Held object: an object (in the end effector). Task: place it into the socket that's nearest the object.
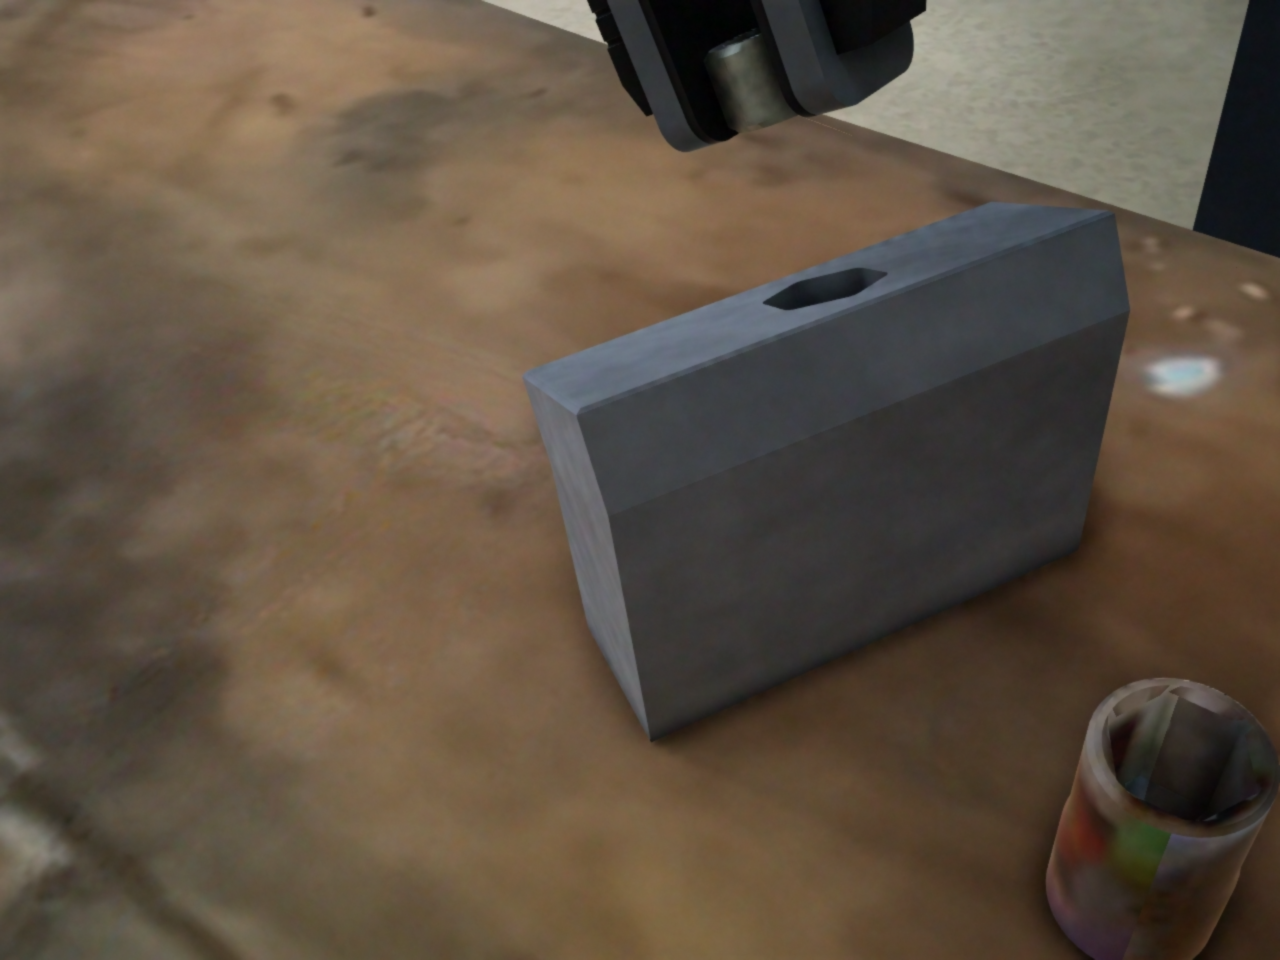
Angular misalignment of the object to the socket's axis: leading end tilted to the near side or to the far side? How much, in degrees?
Far side, 2°
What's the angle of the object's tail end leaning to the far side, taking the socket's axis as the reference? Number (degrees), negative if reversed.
-2
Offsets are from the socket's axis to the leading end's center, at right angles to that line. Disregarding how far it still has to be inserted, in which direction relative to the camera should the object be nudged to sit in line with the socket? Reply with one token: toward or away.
toward
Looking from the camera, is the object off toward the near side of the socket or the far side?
Far side
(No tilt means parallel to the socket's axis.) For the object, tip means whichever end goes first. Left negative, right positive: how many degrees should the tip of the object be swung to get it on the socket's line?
-6°
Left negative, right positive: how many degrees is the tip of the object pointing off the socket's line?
6°
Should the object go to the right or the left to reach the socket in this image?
The left
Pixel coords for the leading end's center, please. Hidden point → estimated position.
(789, 110)
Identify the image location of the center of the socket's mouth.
(824, 288)
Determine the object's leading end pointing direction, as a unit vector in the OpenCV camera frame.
[0.38, 0.86, 0.34]
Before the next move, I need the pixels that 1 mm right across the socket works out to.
7.3
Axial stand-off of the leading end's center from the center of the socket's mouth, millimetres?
24 mm
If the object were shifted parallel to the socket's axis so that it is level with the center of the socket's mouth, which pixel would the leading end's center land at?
(830, 284)
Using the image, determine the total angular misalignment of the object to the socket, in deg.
7°
